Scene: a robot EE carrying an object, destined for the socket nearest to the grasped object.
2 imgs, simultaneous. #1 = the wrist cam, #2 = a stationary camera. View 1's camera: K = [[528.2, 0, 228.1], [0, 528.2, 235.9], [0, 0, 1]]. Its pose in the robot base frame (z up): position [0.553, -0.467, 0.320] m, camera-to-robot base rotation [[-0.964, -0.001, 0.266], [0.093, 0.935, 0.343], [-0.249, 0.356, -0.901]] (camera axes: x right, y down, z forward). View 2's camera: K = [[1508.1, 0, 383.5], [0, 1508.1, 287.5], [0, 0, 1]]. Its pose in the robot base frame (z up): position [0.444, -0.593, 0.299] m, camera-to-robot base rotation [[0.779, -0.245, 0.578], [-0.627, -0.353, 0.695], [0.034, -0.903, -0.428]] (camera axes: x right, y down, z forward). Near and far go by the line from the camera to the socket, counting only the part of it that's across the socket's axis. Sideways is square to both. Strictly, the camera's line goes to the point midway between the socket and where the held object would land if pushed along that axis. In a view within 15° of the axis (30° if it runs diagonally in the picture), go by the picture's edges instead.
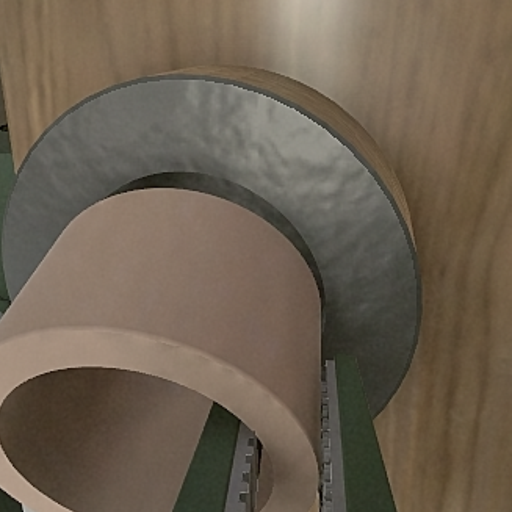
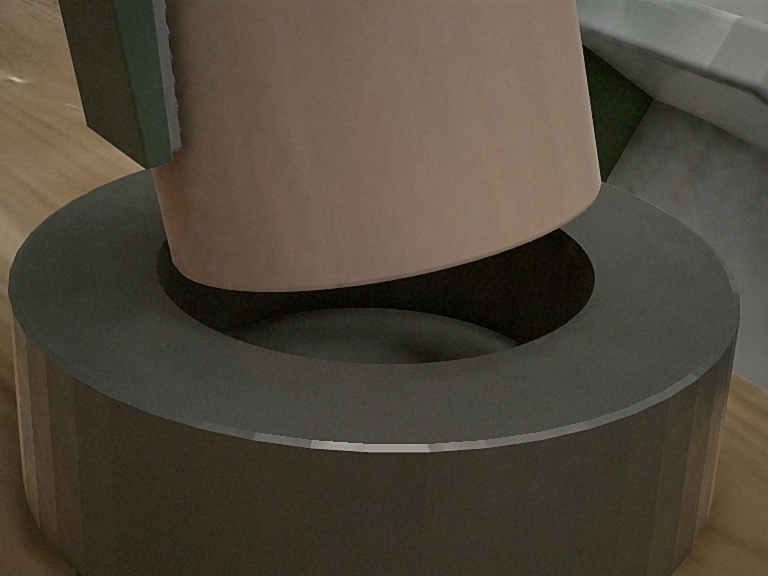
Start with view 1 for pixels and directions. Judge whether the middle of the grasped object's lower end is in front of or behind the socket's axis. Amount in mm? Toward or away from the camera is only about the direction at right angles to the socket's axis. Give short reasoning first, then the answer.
View 1: leading end at x=182, y=305, socket at x=192, y=300
View 2: leading end at x=385, y=217, socket at x=376, y=260
Let g be the gap along the axis, d the offset away from view 1's camera, and s the offset to the right in view 1
s ≈ -1.4 mm
In view 1 it looks 2.8 mm out along the axis: 0.55 g + 0.83 d + 0.01 s = 2.8
In view 2 it looks 8.0 mm out along the axis: 0.91 g + 0.41 d - 0.02 s = 8.0
Solving: g = 10.3 mm, d = -3.4 mm
Final answer: in front, 3.4 mm
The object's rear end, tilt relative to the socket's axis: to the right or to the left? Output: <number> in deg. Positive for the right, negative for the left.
12
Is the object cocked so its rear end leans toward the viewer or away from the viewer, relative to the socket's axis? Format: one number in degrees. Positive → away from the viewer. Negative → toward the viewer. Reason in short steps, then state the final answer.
If it were straight, the object would be seen about 35° from end-on
It's seen about 44° from end-on
Its rear end leans 44 - 35 = 9° away from the viewer, so its leading end points toward the viewer
Final answer: 9
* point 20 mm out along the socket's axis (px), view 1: x=169, y=334
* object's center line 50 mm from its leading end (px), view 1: x=133, y=463
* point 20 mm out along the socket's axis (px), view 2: x=379, y=160
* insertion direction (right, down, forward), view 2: [-0.03, 0.90, 0.43]
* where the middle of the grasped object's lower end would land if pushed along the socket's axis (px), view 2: x=384, y=268
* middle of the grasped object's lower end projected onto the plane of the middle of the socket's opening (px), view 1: x=193, y=290
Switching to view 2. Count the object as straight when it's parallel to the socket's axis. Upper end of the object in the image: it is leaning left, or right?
left
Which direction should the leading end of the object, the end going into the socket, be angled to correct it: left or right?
left
